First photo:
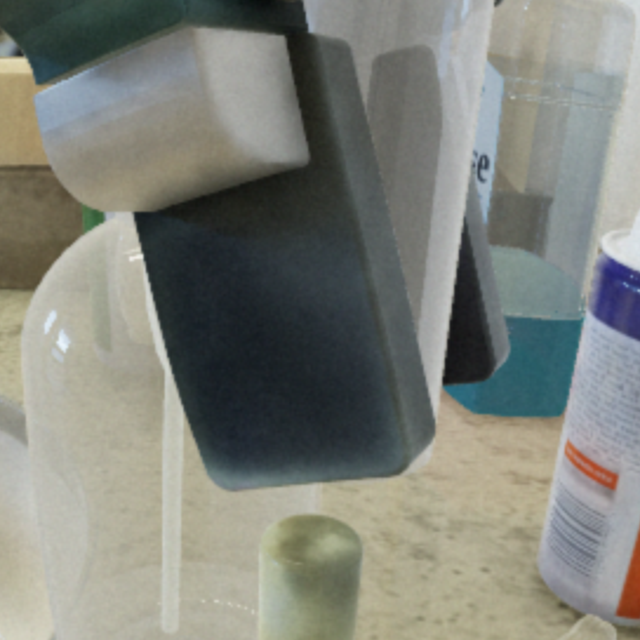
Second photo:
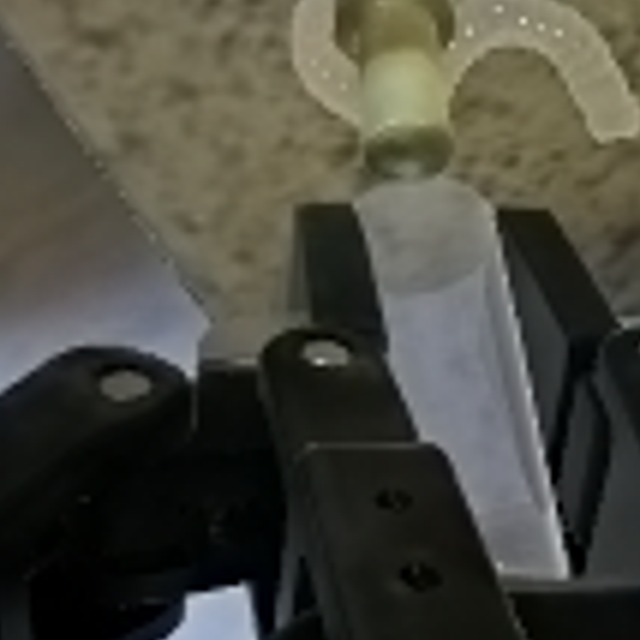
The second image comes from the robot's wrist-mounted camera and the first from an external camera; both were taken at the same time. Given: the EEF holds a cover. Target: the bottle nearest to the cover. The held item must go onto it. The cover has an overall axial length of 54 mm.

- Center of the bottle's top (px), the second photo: (408, 156)
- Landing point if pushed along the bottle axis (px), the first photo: (328, 542)
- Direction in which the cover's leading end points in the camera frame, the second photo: [0.00, -0.61, 0.79]
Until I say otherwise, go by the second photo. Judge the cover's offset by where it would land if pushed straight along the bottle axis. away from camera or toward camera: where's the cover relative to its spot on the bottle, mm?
away from camera, 1.9 mm
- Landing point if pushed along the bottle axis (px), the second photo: (408, 167)
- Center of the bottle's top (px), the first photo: (312, 538)
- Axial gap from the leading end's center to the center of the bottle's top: 13.3 mm
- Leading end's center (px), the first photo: (334, 438)
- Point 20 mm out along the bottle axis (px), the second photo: (417, 266)
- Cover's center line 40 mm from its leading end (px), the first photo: (372, 47)
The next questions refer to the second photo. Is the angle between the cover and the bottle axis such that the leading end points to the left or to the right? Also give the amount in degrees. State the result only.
Left, 4°
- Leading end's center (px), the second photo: (414, 238)
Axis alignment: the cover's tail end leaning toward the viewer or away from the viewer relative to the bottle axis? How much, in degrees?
Toward, 1°
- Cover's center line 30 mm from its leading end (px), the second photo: (444, 425)
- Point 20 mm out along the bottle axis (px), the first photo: (321, 377)
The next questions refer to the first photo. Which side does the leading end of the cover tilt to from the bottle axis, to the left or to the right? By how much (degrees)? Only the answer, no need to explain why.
0°
